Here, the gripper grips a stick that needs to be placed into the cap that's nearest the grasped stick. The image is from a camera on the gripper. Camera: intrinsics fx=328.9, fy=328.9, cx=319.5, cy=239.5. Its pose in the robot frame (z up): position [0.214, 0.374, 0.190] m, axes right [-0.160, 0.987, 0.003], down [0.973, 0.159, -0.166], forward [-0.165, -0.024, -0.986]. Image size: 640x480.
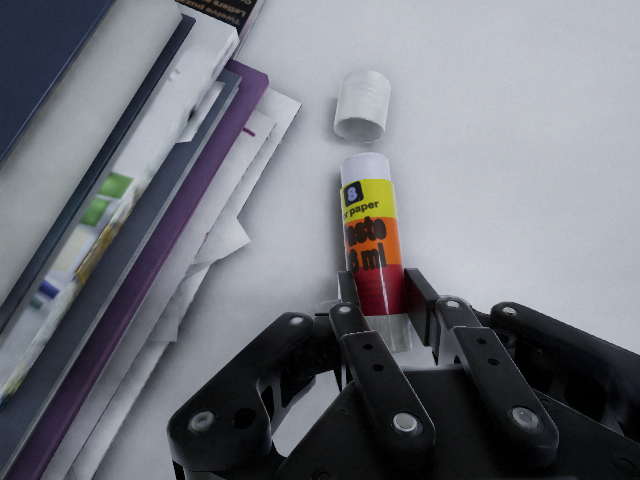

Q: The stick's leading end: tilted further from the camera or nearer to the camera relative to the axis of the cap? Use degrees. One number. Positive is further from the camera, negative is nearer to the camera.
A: +1
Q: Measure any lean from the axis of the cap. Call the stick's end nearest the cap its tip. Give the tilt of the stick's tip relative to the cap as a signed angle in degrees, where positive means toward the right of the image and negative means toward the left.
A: -13°
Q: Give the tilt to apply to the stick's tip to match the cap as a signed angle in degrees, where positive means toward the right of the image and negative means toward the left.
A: +13°
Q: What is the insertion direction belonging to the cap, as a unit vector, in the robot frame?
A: [-1.00, 0.00, 0.00]
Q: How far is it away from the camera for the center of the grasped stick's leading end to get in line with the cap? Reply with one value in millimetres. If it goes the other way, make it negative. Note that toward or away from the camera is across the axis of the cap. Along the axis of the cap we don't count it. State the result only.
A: 0.0
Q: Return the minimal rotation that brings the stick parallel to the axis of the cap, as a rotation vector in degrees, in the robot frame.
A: [0, 2, -13]
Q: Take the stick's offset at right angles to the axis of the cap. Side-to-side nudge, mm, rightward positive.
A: -5.6 mm
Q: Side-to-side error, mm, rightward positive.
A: 5.6 mm
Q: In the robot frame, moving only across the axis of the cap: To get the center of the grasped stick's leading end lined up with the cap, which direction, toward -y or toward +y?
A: -y
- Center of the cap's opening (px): [358, 131]
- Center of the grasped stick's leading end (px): [364, 161]
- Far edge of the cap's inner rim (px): [357, 142]
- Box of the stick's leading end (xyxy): [342, 151, 386, 170]
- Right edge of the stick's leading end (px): [385, 159]
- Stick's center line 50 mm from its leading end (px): [372, 249]
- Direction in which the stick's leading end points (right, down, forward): [-0.06, -0.98, 0.20]
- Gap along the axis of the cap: 18.0 mm
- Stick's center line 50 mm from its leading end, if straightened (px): [351, 248]
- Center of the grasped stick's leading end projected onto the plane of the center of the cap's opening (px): [368, 132]
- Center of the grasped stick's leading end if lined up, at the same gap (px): [354, 160]
